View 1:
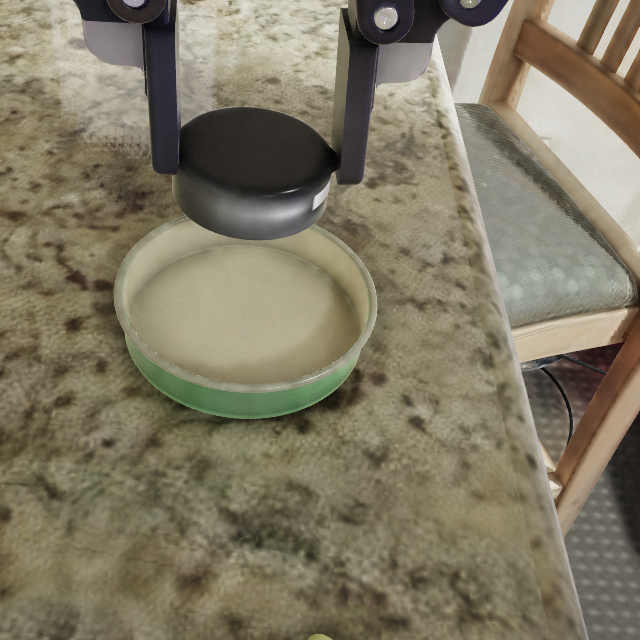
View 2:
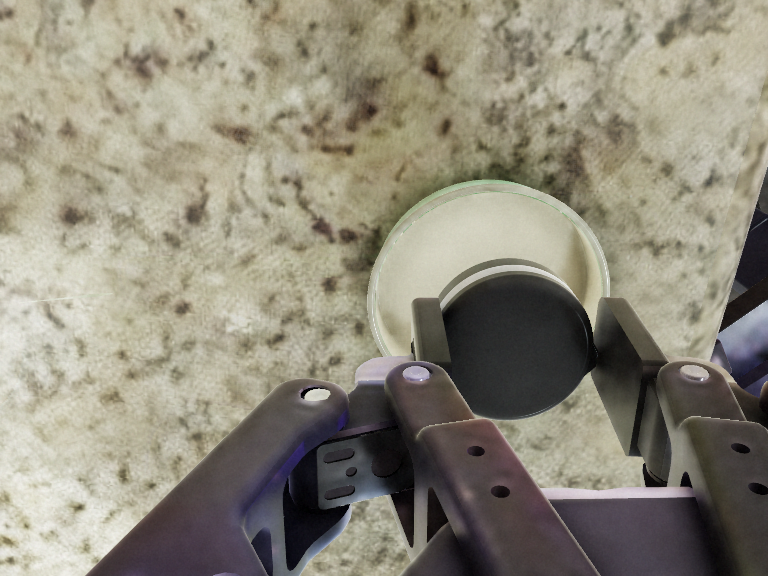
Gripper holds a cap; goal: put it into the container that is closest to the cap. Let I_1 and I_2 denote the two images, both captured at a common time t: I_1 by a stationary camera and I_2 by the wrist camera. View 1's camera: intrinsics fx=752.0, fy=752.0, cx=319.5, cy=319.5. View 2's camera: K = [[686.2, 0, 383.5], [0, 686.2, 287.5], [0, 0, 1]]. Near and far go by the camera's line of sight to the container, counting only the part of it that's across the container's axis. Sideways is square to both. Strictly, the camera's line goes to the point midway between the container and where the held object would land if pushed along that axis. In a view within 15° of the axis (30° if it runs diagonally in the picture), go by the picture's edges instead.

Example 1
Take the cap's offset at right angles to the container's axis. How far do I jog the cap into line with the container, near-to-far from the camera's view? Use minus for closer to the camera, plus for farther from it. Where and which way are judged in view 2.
+5.4 mm
